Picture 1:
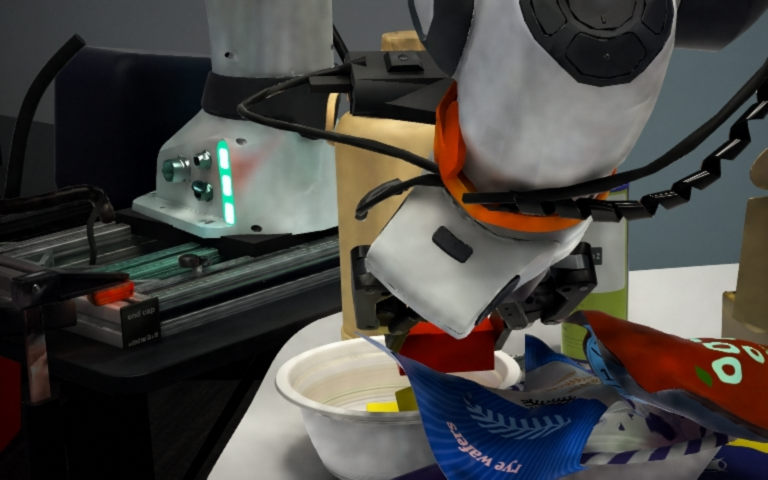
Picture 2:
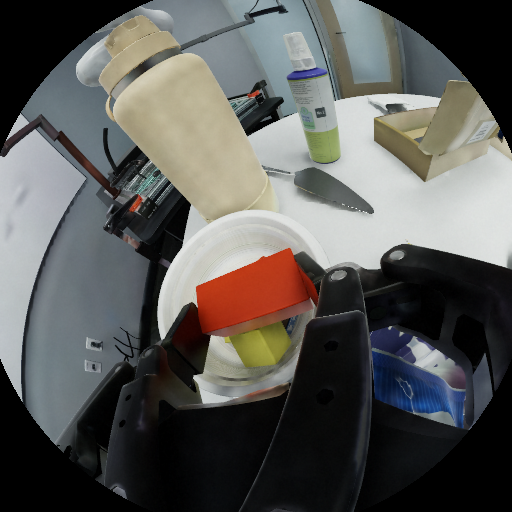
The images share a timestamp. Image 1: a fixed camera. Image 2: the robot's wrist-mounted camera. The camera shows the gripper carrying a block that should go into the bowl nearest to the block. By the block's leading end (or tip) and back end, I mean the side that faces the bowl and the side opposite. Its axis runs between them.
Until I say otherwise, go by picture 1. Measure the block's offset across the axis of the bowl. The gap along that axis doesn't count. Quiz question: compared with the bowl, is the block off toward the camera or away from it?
Toward it

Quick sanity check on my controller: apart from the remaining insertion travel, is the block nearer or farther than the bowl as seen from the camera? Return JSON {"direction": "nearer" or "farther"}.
{"direction": "nearer"}

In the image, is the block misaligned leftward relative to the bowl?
No

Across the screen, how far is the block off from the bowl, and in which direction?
29.5 mm to the right
